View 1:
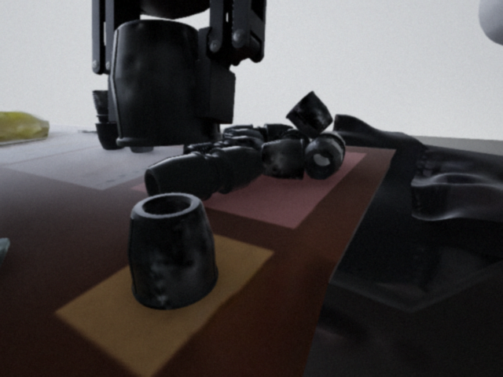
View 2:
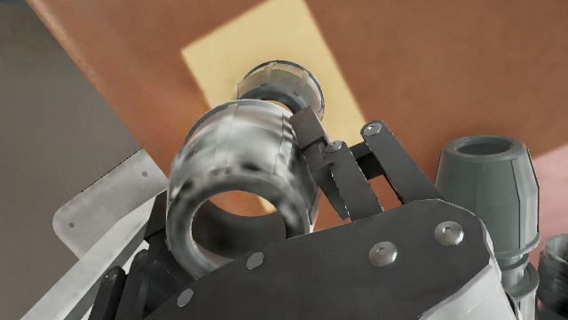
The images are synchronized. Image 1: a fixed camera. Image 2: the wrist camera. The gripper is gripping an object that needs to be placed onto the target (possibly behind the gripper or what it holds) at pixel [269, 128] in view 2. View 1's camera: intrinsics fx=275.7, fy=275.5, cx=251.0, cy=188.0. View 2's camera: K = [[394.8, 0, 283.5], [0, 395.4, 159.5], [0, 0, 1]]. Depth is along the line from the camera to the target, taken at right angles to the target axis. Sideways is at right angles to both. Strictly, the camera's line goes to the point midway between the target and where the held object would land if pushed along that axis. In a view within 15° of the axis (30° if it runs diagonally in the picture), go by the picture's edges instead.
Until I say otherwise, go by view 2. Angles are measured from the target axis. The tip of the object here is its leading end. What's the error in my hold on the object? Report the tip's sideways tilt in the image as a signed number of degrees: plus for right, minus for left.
-6°

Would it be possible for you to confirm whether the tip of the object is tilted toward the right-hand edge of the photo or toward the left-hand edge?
It is tilted toward the left-hand edge.

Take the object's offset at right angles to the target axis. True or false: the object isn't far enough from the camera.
False

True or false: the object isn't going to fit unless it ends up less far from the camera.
True

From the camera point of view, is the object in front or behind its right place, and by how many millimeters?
Behind, 5.6 mm
